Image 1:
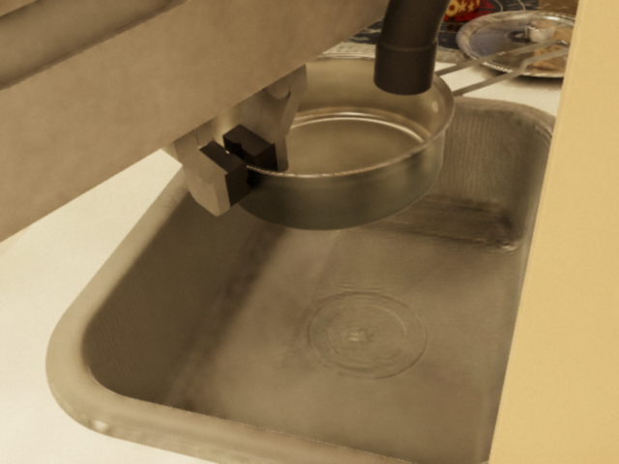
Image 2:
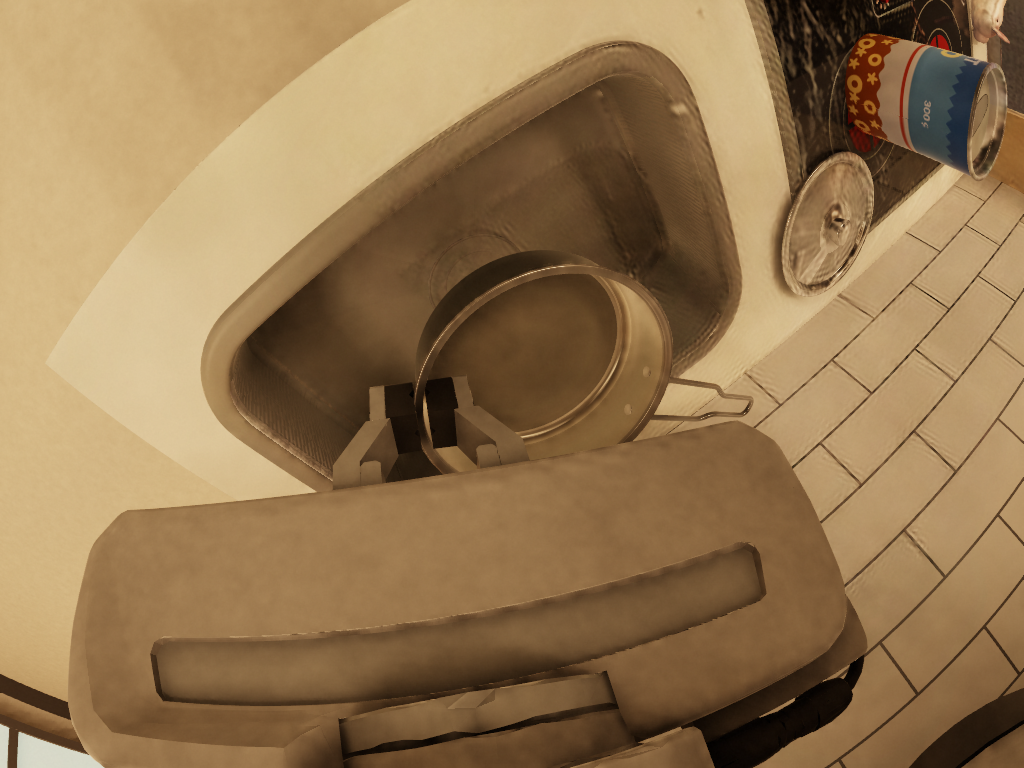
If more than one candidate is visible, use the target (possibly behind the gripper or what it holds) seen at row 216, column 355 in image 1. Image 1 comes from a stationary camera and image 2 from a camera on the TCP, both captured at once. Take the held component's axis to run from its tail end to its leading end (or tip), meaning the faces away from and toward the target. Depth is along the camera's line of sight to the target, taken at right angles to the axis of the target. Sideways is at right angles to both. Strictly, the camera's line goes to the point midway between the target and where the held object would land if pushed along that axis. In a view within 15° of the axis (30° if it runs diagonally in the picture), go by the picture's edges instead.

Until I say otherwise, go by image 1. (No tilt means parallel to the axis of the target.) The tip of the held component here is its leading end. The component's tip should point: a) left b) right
a
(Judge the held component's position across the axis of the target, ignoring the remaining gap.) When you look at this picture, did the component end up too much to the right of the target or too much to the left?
left
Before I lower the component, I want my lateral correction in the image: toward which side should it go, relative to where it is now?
The right.
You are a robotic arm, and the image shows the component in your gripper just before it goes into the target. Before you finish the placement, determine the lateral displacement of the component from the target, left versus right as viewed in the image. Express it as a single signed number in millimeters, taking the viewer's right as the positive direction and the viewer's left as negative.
-10 mm
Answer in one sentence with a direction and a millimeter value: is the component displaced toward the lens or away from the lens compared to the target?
It is displaced 3 mm away from the lens.
